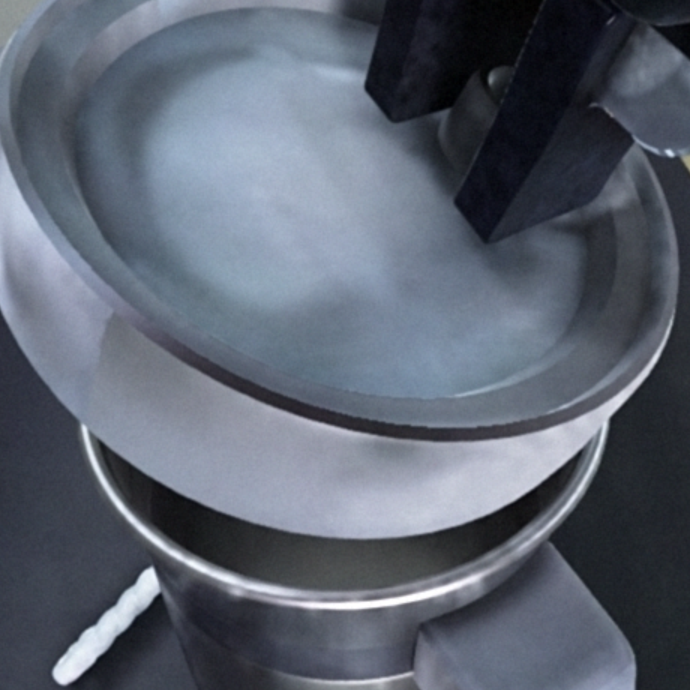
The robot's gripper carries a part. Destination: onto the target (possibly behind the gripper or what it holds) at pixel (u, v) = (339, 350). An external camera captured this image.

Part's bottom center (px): [329, 207]
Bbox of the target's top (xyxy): [72, 202, 611, 604]
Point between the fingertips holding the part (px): [476, 146]
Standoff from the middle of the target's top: 21 mm
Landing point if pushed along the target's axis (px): [333, 316]
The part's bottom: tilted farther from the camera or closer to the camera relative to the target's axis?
Farther
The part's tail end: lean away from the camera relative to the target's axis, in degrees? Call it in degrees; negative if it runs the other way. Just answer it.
-15
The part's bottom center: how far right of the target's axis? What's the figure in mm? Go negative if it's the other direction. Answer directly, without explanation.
-1
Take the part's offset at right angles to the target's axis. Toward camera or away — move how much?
8 mm toward the camera.
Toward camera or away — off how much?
8 mm away from the camera.
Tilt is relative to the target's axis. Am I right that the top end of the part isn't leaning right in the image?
No
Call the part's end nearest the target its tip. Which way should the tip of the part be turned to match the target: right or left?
Right
